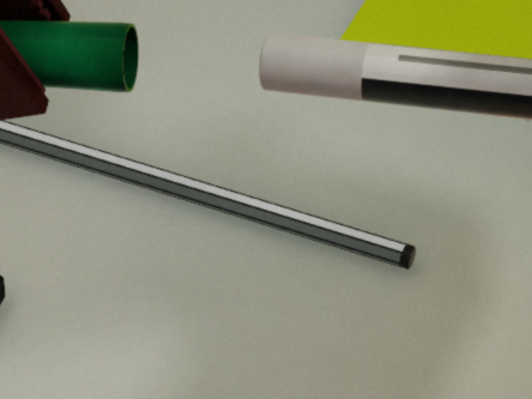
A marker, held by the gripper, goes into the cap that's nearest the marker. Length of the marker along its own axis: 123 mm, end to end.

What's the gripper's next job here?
Tilt the marker's rear end 3° toward the top of the picture and 4° to the far side, pivoting on its leading end. Move the marker 0.6 mm toward the bottom of the picture and 2.3 mm to the near side. Then push it straight in.

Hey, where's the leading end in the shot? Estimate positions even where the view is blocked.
(265, 61)

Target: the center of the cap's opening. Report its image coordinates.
(130, 57)

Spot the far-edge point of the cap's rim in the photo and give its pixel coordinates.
(137, 58)

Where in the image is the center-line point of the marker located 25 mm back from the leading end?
(372, 72)

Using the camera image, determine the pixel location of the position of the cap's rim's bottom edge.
(129, 89)

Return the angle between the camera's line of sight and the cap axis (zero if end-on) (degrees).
77°

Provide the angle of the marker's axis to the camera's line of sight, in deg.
77°

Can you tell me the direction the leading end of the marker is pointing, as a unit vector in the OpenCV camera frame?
[-0.97, -0.12, 0.23]

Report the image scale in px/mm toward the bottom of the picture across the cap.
4.3

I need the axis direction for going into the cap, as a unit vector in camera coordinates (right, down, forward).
[-0.98, -0.05, 0.17]

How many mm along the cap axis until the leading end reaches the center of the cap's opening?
31.2 mm

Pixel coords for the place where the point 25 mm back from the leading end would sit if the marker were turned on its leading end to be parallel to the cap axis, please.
(373, 66)

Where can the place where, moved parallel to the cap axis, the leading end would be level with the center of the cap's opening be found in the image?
(133, 55)

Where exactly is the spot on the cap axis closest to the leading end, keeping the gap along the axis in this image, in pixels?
(263, 63)
